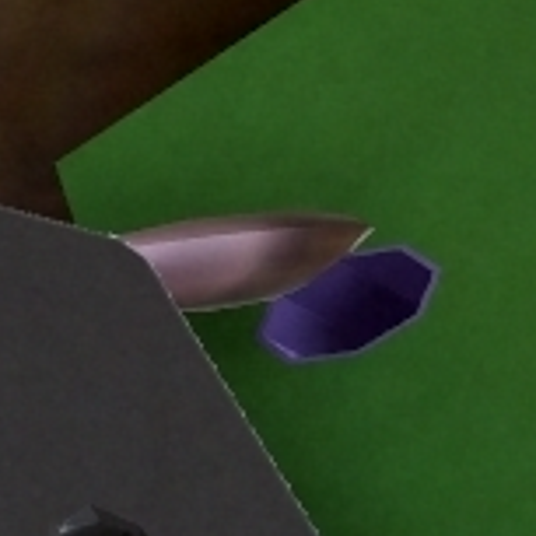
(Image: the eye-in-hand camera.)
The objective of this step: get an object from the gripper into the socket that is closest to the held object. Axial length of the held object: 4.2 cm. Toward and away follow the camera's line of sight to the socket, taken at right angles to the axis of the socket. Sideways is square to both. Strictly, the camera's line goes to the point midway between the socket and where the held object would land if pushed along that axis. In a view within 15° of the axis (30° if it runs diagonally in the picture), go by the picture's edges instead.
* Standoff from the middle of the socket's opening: 3 mm

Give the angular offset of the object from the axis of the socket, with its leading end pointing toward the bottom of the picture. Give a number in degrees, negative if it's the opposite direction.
-20.7

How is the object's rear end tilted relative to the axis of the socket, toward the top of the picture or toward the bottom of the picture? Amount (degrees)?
Down, 20.7°

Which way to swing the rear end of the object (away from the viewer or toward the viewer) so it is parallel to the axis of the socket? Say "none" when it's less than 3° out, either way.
none

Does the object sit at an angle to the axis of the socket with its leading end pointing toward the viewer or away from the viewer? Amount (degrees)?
Toward, 0.1°
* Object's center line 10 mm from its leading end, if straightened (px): [221, 192]
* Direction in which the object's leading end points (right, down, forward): [0.64, 0.00, 0.77]
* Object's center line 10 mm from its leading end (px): [190, 267]
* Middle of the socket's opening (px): [346, 304]
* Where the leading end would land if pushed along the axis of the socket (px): [362, 271]

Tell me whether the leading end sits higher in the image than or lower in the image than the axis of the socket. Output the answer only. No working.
Higher
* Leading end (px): [335, 255]
